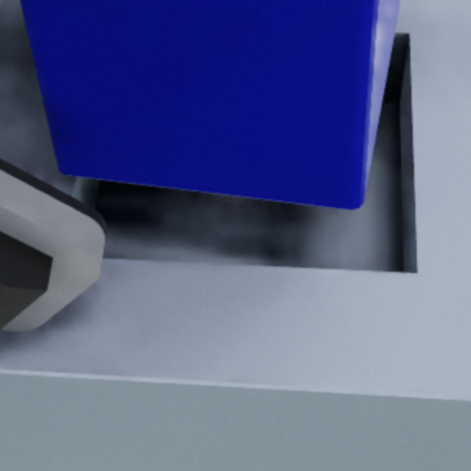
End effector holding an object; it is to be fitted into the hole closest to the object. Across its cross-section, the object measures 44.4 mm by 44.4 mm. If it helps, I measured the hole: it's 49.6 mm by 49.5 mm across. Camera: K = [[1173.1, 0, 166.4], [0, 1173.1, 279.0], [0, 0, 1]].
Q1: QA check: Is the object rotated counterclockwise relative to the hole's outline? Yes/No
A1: No
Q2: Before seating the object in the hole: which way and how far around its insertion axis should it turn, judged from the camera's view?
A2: counterclockwise 8°
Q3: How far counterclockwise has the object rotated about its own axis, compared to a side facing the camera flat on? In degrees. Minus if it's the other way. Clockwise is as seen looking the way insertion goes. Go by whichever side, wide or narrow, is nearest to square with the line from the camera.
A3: -13
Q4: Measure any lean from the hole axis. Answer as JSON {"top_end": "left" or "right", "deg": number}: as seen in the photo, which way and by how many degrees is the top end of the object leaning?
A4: {"top_end": "left", "deg": 2}
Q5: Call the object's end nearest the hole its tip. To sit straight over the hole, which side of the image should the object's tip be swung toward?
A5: Left
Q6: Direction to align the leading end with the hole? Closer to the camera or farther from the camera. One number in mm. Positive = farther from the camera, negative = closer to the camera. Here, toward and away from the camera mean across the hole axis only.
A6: -7.9
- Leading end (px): (235, 89)
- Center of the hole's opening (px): (247, 137)
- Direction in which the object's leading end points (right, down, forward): [0.08, 0.61, 0.79]
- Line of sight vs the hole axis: 44°
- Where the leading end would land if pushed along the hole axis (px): (236, 100)
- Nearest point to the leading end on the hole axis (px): (247, 126)
